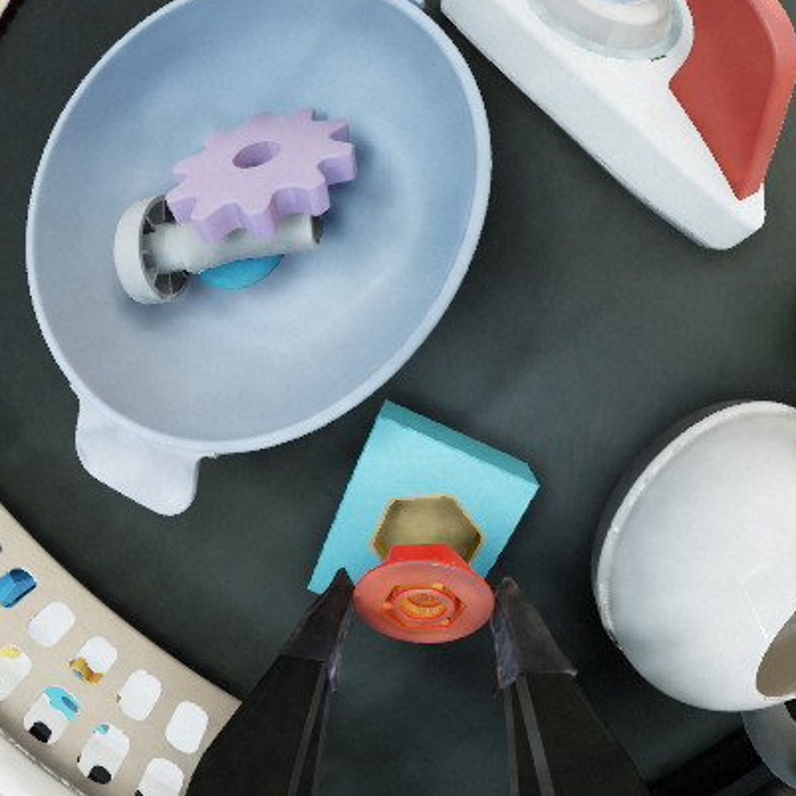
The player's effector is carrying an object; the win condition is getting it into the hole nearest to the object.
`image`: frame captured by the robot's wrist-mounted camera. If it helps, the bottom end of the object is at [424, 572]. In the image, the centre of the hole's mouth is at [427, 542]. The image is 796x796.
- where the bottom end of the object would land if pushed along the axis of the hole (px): [425, 542]
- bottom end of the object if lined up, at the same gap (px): [426, 572]
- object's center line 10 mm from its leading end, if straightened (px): [424, 593]
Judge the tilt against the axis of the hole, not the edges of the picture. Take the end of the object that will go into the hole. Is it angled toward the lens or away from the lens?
Toward the lens
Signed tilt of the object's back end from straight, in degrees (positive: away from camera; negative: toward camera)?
+17°
